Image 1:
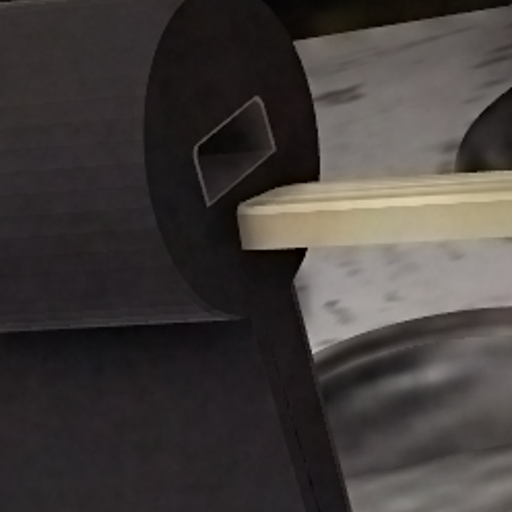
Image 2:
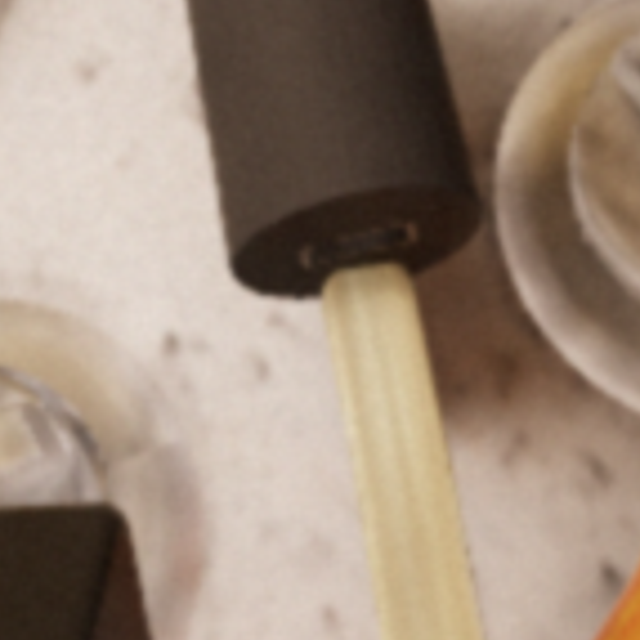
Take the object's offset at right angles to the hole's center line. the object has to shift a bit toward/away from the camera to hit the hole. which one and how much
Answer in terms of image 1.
toward, 2 mm
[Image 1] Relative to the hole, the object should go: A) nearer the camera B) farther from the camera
A
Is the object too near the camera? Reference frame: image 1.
No
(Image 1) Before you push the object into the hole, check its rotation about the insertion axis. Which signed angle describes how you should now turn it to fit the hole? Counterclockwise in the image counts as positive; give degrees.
+10°
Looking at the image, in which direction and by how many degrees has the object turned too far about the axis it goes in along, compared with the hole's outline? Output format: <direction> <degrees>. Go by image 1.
clockwise 10
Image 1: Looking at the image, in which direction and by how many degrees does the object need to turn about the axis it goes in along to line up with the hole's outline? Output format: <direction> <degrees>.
counterclockwise 10
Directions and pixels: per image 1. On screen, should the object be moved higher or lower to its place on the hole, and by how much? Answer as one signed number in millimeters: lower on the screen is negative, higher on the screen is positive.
+5 mm
